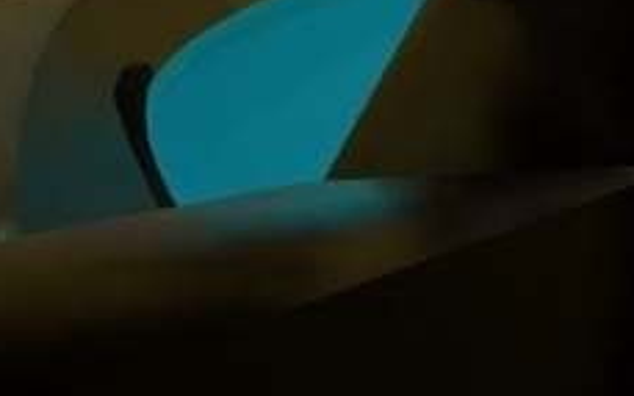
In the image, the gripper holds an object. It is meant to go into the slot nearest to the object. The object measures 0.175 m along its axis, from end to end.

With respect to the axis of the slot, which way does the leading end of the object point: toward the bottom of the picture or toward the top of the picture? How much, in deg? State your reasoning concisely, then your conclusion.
Leading end at [187, 197]
20 mm back along its center line: [348, 107]
If it were straight, that would be at [366, 172]
The difference has a component of 66.4 px toward the top of the picture
At about 10.92 px/mm, that's 66.4 / 10.92 = 6.1 mm
Its rear end leans asin(6.1 / 20) = 18° that way, so its leading end points toward the bottom of the picture
So: 18 degrees down

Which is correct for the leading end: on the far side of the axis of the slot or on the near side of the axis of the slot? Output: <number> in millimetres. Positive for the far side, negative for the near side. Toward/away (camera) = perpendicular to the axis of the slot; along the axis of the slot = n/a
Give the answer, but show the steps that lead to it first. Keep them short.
Leading end at [187, 197], slot at [184, 193]
Gap along the axis ≈ 1.7 mm
Pushed straight in, it lands at [173, 199]
Its miss has a component of 11.4 px to the near side
Scale that way ≈ 6.29 px/mm
Offset = 11.4 / 6.29 = 1.8 mm
So: -1.8

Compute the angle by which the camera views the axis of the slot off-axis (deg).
53
